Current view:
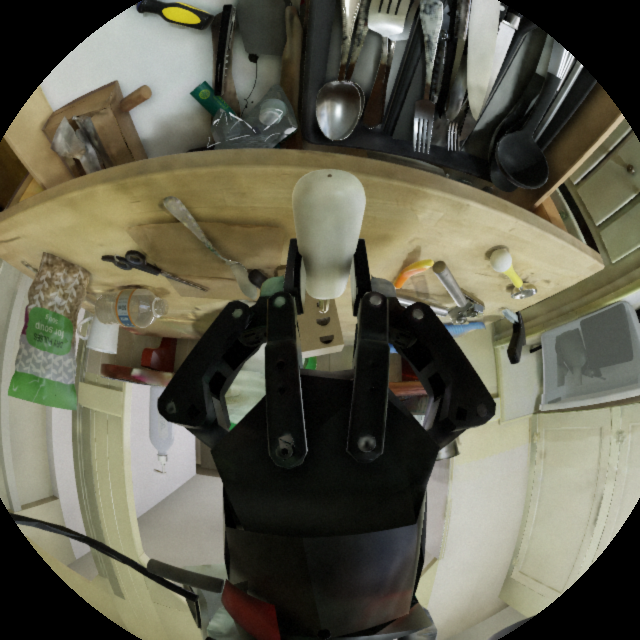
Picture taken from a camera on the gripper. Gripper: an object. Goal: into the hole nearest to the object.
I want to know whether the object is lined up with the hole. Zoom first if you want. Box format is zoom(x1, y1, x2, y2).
zoom(270, 260, 370, 360)
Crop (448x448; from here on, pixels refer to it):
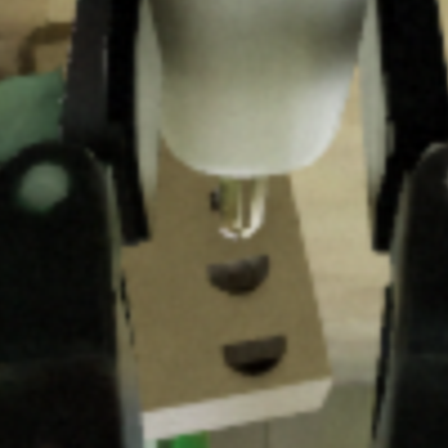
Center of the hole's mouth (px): [240, 276]
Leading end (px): [242, 237]
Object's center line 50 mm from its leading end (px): [246, 164]
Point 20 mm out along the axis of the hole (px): [240, 252]
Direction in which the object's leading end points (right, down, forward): [0.00, 0.24, 0.97]
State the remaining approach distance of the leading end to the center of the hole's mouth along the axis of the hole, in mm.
Unclear from this far: probably 3 to 31 mm. A closer look would settle it.
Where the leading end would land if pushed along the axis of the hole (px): [242, 263]
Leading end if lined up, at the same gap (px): [240, 252]
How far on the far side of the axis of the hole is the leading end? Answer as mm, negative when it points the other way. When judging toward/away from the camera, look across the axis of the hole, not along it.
3.5
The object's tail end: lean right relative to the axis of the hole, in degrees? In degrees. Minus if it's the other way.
1
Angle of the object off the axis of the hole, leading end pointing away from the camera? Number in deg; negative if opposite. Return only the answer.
3
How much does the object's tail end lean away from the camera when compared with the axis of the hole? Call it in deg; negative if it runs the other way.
-3
